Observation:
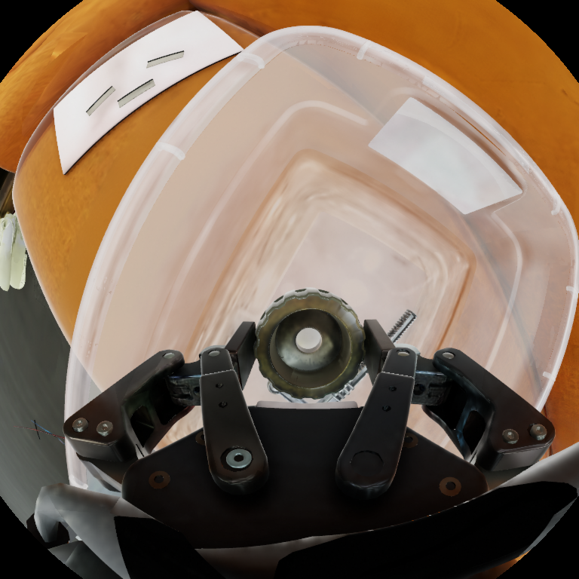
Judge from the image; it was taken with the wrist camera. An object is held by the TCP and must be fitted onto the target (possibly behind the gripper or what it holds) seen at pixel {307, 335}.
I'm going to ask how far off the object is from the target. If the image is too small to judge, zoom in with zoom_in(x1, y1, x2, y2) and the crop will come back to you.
zoom_in(220, 250, 380, 410)
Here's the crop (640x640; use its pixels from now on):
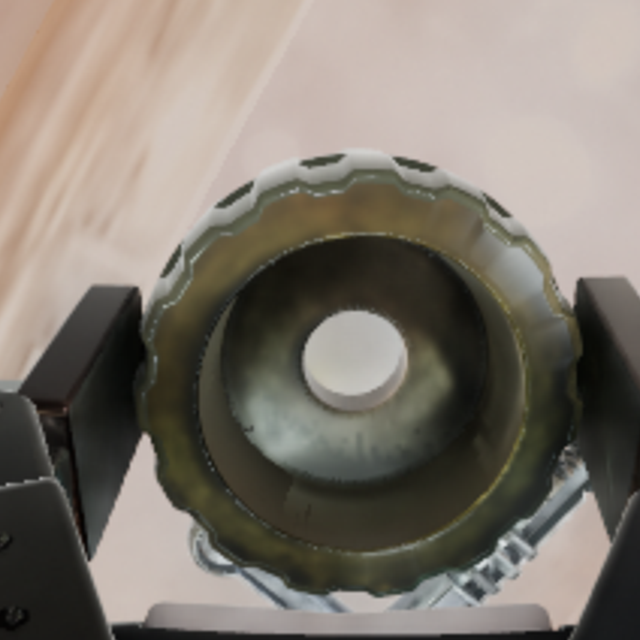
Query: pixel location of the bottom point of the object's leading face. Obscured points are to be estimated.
(348, 527)
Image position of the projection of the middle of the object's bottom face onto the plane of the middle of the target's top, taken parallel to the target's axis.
(344, 314)
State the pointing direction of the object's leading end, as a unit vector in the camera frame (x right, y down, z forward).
[0.02, -0.04, 1.00]
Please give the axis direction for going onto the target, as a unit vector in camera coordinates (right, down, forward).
[0.02, -0.06, 1.00]
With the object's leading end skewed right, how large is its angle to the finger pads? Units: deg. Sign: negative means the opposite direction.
-4
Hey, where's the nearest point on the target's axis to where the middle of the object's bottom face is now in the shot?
(358, 377)
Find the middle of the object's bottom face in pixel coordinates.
(351, 346)
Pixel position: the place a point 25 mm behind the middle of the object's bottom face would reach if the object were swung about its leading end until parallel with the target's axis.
(362, 393)
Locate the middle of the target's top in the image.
(350, 341)
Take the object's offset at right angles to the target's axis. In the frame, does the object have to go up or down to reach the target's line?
It has to go down in the frame.
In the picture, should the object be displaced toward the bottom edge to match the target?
Yes
